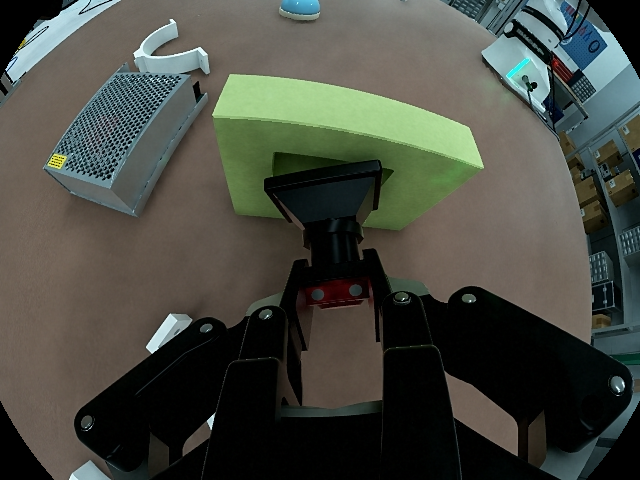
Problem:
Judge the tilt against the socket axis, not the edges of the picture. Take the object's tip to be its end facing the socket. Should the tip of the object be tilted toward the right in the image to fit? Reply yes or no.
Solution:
yes

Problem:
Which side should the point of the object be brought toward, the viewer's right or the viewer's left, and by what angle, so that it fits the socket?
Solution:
The viewer's right, 6.8°

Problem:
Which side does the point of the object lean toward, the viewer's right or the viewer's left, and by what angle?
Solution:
The viewer's left, 6.8°

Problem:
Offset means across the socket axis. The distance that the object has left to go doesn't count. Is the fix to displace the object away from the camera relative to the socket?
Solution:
Yes

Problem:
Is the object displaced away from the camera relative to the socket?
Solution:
No

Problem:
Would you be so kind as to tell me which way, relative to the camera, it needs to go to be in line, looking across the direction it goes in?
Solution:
Away from the camera

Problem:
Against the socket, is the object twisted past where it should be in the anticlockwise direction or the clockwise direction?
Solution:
anticlockwise

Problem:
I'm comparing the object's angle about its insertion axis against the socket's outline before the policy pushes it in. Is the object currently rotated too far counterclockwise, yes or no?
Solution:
Yes.
